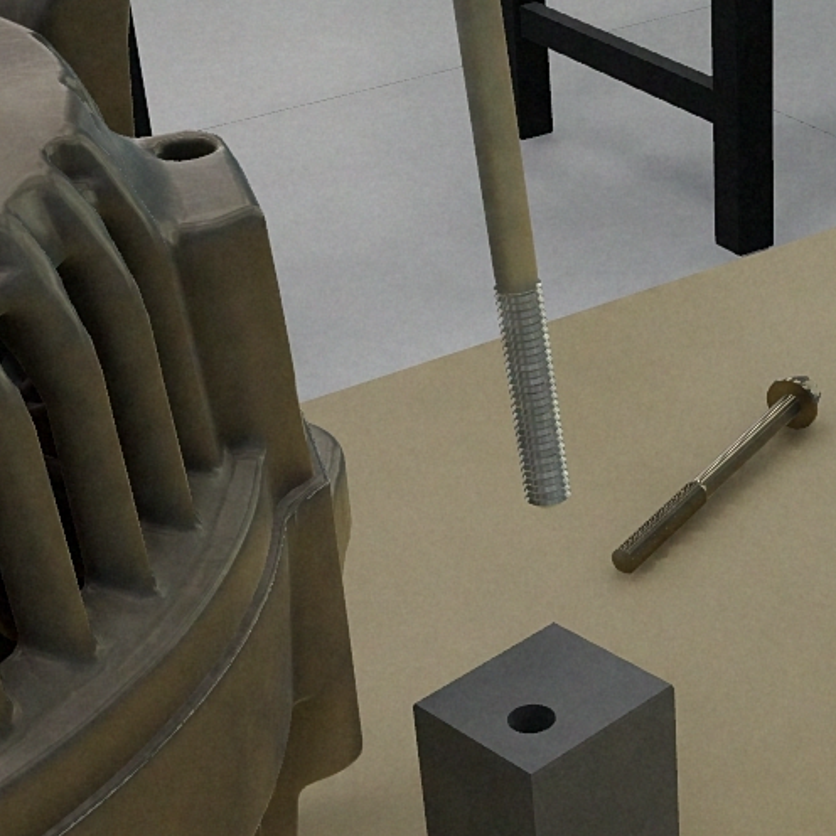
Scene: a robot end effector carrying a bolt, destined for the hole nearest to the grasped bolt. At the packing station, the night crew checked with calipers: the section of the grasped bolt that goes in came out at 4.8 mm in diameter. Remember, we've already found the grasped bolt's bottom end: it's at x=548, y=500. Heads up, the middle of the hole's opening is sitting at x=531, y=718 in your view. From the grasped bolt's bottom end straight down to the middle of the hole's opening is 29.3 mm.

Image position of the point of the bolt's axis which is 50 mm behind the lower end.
x=479, y=23

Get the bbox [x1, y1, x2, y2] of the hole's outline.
[506, 704, 555, 733]

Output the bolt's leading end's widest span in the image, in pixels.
46 px

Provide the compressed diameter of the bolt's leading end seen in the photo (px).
22 px

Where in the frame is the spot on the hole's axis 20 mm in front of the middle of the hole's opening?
x=519, y=567

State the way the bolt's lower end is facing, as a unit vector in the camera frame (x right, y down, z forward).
[0.13, 0.87, 0.48]

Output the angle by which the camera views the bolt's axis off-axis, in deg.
61.6°

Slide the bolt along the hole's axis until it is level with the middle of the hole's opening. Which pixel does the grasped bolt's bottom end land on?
x=564, y=729

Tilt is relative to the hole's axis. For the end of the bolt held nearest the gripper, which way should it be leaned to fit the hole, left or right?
right

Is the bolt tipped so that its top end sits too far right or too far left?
left

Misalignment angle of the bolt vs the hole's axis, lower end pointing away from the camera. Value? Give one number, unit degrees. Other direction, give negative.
-1.7

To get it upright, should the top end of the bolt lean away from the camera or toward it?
toward

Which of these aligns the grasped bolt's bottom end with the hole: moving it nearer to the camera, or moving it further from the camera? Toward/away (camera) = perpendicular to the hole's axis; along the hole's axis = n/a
Further

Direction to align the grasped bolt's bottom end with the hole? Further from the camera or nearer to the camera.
Further

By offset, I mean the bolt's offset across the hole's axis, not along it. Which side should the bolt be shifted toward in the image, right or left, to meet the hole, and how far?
Left, 3.6 mm

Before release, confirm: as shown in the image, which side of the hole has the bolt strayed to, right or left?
Right
